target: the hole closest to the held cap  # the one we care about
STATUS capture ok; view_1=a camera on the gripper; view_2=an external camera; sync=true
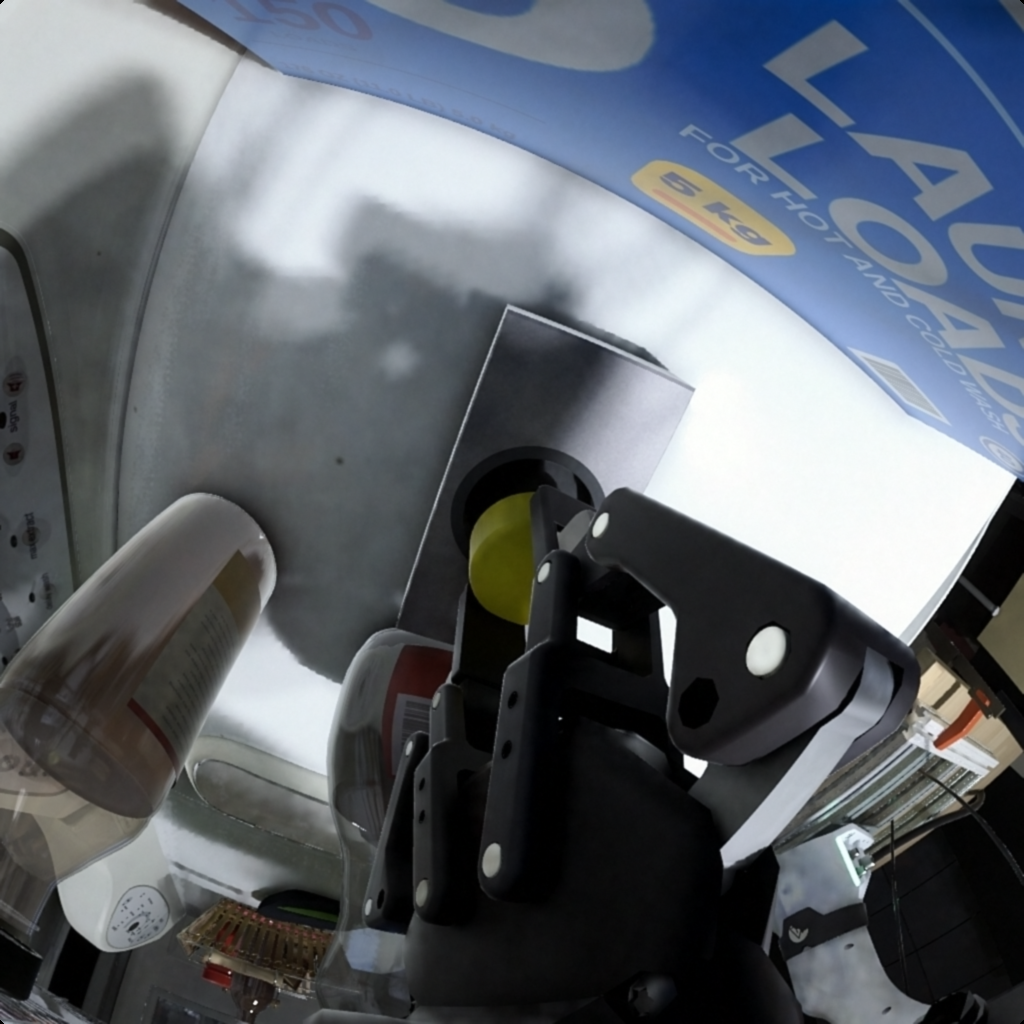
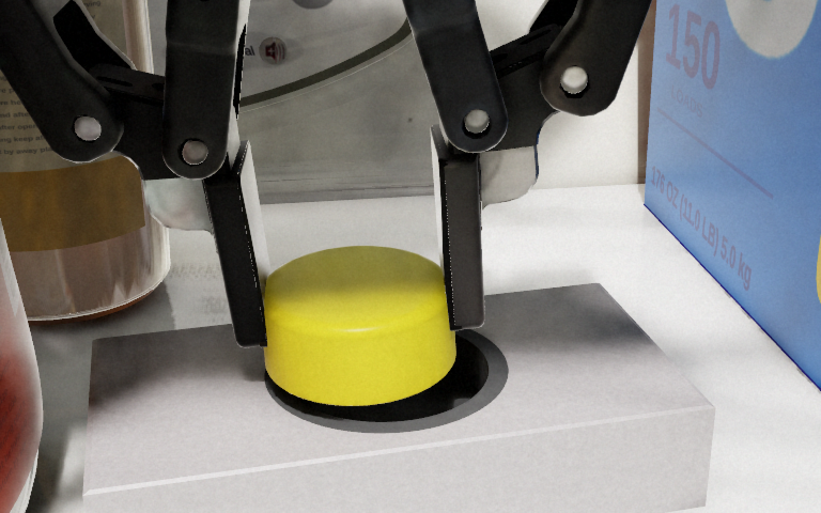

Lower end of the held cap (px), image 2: (360, 354)
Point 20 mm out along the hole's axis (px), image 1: (532, 553)

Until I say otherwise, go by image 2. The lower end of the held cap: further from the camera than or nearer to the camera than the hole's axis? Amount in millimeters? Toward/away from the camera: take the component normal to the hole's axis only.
Nearer, 4 mm

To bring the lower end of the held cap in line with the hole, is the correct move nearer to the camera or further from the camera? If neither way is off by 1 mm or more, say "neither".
Further

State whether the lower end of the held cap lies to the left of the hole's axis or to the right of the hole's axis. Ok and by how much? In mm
Left, 5 mm

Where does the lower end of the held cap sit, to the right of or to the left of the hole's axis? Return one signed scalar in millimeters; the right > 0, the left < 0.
-5

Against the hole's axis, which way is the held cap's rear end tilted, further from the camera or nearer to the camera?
Nearer

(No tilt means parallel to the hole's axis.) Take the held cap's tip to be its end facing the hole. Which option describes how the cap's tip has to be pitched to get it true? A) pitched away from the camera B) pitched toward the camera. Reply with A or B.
B
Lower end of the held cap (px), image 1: (531, 546)
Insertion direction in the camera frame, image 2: [0.01, 0.92, 0.39]
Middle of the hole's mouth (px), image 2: (386, 368)
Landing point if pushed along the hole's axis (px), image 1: (530, 538)
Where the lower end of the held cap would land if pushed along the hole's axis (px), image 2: (361, 377)
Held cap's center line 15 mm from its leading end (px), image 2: (357, 290)
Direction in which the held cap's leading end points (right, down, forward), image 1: [-0.03, -0.49, 0.87]
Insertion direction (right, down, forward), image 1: [-0.01, -0.46, 0.89]
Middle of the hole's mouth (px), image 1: (529, 521)

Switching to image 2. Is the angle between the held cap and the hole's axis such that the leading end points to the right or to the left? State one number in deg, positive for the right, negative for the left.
+1
